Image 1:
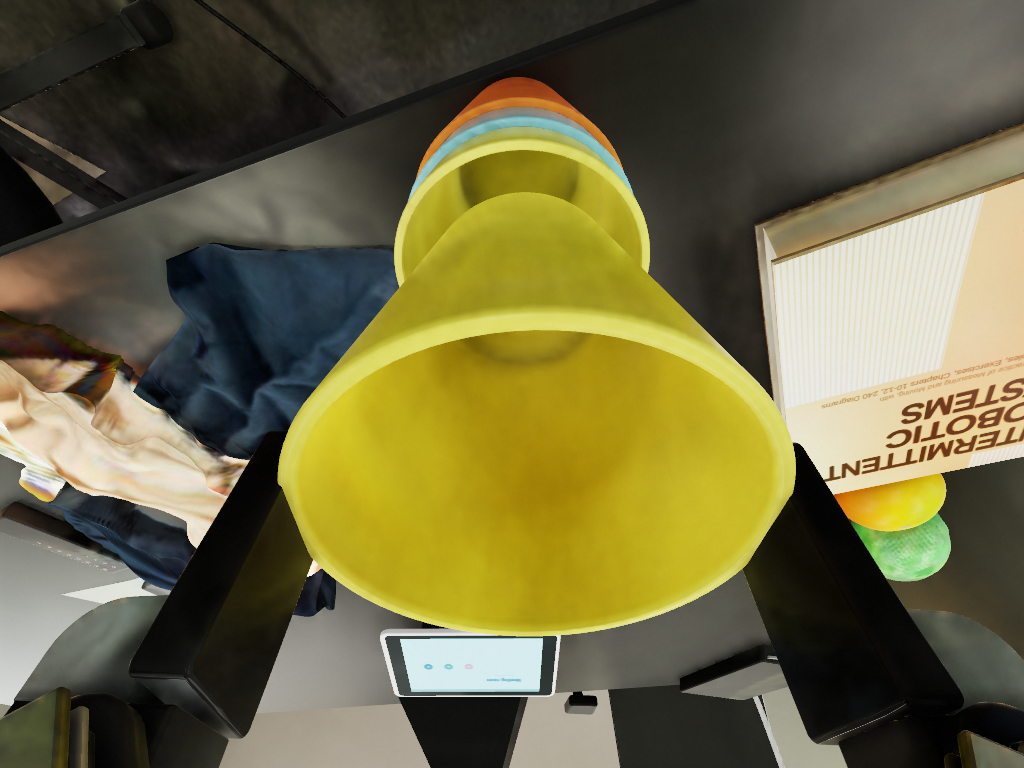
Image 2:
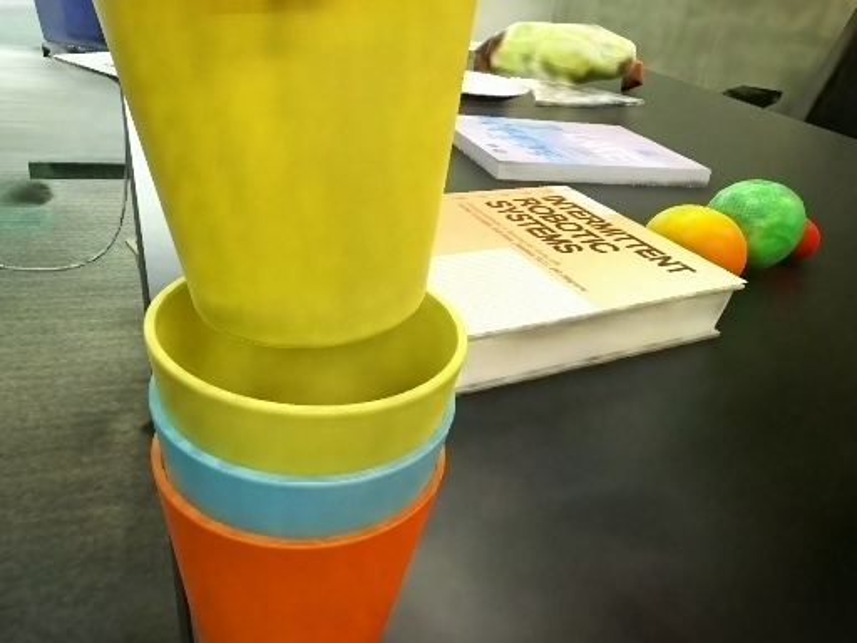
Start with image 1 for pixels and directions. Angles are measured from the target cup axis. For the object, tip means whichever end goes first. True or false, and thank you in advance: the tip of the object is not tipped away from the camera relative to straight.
False

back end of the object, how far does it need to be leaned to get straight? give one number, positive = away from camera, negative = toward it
+7°
